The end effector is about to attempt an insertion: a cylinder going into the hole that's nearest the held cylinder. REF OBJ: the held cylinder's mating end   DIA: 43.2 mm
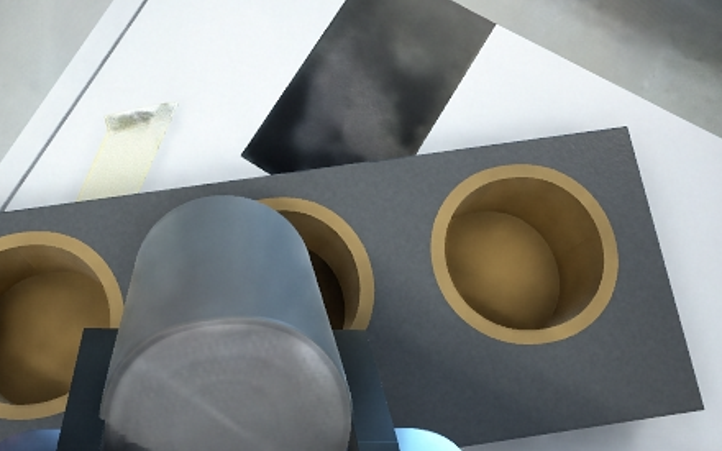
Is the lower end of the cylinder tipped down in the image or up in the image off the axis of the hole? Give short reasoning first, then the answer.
Lower end at [223, 278]
50 mm back along its center line: [226, 391]
If it were straight, that would be at [218, 210]
The difference has a component of 168.1 px down in the image
At about 5.37 px/mm, that's 168.1 / 5.37 = 31.3 mm
Its top leans asin(31.3 / 50) = 39° that way, so its lower end points up in the image
=> up

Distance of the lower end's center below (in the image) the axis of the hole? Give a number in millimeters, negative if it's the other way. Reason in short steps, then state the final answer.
Lower end at [223, 278], hole at [279, 286]
Gap along the axis ≈ 22.7 mm
Pushed straight in, it lands at [224, 298]
Its miss has a component of 11.9 px down in the image
Scale that way ≈ 3.59 px/mm
Offset = 11.9 / 3.59 = 3.3 mm
=> 3.3

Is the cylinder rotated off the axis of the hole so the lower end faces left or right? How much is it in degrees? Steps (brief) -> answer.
Lower end at [223, 278]
50 mm back along its center line: [226, 391]
If it were straight, that would be at [218, 210]
The difference has a component of 7.4 px right
At about 5.5 px/mm, that's 7.4 / 5.5 = 1.3 mm
Its top leans asin(1.3 / 50) = 1° that way, so its lower end points left
=> left, 1°
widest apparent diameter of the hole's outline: 162 px
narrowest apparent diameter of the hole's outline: 156 px
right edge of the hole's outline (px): [361, 286]
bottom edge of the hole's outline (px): [280, 368]
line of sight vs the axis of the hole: 14°
